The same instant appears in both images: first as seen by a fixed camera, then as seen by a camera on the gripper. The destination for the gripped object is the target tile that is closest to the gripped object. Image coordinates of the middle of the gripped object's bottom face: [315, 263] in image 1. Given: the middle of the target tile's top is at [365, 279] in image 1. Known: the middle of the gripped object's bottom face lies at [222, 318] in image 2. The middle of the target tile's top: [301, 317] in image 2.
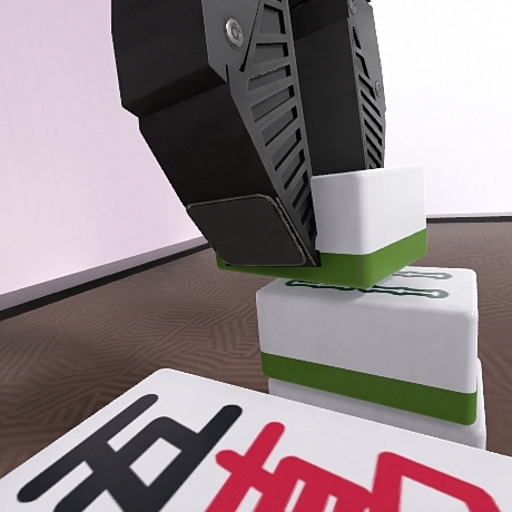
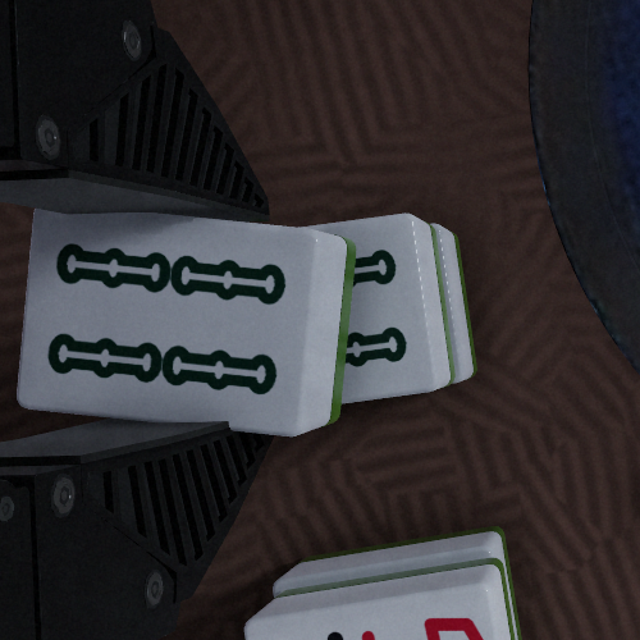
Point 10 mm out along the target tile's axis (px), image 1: [363, 242]
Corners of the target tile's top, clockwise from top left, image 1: [251, 291], [302, 260], [476, 267], [479, 313]
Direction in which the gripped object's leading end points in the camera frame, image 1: [0.12, 0.98, 0.16]
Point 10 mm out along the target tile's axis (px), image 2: [286, 317]
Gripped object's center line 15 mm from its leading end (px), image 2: [190, 319]
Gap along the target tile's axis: 3.4 mm
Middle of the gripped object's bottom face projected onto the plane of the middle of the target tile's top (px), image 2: [228, 318]
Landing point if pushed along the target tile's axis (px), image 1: [316, 274]

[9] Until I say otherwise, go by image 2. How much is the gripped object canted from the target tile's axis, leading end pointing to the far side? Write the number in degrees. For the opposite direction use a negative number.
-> -1

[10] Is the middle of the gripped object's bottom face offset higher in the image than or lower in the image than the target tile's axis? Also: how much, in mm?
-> 0.5 mm lower

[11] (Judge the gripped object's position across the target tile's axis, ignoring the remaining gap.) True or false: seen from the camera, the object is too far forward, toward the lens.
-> False

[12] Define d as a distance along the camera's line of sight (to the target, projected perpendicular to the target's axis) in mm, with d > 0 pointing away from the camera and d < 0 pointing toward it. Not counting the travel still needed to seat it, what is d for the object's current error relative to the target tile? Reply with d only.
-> 14.3

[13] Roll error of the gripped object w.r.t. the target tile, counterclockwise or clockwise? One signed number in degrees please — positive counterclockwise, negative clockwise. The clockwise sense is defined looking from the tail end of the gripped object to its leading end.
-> -14

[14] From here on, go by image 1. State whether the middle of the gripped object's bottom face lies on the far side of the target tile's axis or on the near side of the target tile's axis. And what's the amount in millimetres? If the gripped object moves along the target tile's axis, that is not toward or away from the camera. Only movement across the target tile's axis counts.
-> 5.8 mm to the far side

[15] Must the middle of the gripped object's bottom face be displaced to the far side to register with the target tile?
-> No
